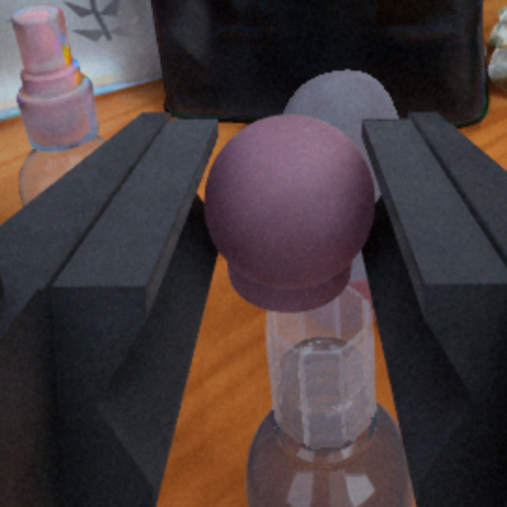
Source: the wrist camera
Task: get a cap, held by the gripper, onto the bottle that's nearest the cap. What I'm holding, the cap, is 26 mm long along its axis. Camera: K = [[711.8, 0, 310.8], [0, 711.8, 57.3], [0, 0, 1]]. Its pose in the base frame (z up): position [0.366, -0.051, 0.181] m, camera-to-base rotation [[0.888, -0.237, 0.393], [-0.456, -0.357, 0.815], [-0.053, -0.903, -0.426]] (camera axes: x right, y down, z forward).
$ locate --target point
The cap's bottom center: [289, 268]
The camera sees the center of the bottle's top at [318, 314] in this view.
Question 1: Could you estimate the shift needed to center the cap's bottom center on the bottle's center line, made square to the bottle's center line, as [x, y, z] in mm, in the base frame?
[4.2, -0.5, 0.0]
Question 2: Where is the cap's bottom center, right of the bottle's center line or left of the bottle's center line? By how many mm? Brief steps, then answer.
Bottom at [289, 268], bottle at [318, 314]
Gap along the axis ≈ 11.3 mm
Pushed straight on, it lands at [294, 322]
Its miss has a component of 24.7 px left
Scale that way ≈ 6.09 px/mm
Offset = 24.7 / 6.09 = 4.1 mm
So: 4.1 mm left
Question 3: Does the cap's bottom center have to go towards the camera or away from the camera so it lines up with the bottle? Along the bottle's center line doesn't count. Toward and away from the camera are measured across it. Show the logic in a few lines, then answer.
Bottom at [289, 268], bottle at [318, 314]
Gap along the axis ≈ 11.3 mm
Pushed straight on, it lands at [294, 322]
Its miss has a component of 5.8 px towards the camera
Scale that way ≈ 4.6 px/mm
Offset = 5.8 / 4.6 = 1.3 mm
So: Away
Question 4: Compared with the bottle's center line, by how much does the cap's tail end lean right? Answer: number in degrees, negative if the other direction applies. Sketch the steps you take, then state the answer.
Bottom at [289, 268]
20 mm back along its center line: [289, 159]
If it were straight, that would be at [280, 160]
The difference has a component of 9.1 px right
At about 6.92 px/mm, that's 9.1 / 6.92 = 1.3 mm
Its tail end leans asin(1.3 / 20) = 4° that way, so its bottom points left
So: +4
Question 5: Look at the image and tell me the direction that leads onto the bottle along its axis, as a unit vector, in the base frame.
[0.00, 0.00, -1.00]
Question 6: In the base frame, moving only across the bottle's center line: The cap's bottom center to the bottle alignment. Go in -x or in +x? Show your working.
Move right ≈ 4.1 mm, along [0.92, -0.40, 0.00]
Move away from the camera ≈ 1.3 mm, along [0.40, 0.92, 0.00]
x: 4.1 × 0.92 + 1.3 × 0.4 = 4.3 mm
So: +x
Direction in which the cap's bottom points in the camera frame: [-0.01, 0.91, 0.41]
